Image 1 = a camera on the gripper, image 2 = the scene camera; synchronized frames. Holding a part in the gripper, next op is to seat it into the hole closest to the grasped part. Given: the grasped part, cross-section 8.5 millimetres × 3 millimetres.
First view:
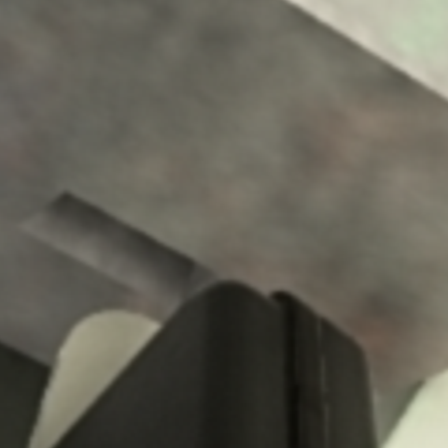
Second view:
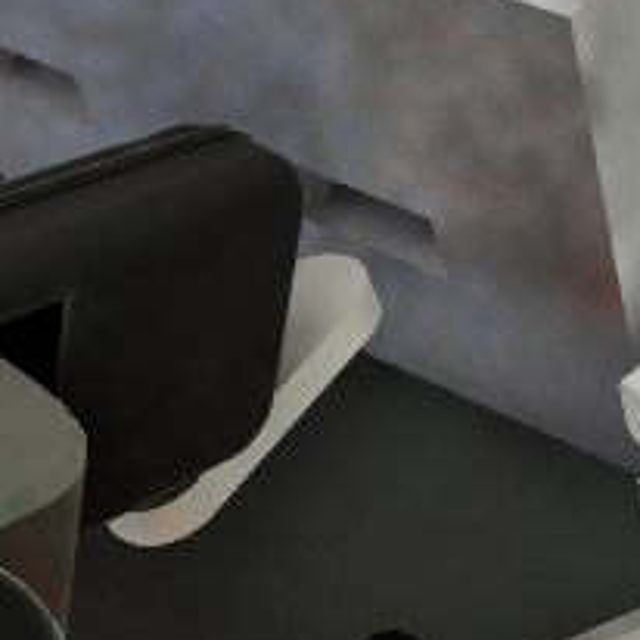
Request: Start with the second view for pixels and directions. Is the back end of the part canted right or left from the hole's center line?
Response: Left
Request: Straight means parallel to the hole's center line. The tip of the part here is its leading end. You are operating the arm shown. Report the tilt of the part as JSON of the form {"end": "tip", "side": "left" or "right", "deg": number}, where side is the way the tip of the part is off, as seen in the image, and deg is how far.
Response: {"end": "tip", "side": "right", "deg": 6}
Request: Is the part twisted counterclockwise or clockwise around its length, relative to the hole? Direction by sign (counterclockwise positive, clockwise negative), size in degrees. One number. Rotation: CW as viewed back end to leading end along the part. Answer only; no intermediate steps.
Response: 15
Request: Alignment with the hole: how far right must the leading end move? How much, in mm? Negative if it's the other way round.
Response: -1
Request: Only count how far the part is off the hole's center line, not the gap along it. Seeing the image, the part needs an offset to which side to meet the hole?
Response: The left
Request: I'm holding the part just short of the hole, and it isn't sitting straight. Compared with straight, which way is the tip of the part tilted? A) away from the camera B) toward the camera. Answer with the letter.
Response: A
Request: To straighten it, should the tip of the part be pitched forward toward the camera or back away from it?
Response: The tip should be pitched forward toward the camera.
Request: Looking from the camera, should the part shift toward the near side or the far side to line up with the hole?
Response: Far side
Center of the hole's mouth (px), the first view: (125, 254)
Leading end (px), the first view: (136, 328)
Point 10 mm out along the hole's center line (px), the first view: (80, 389)
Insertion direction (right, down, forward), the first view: [0.26, -0.84, 0.47]
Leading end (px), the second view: (351, 272)
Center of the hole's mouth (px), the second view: (366, 219)
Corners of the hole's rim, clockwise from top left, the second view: (283, 159), (430, 219), (448, 279), (306, 220)
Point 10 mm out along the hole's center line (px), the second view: (290, 323)
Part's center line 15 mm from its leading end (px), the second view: (220, 414)
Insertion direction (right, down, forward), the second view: [0.54, -0.72, 0.44]
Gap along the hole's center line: 5 mm
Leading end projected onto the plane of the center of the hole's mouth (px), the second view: (386, 222)
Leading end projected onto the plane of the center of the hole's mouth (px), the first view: (156, 265)
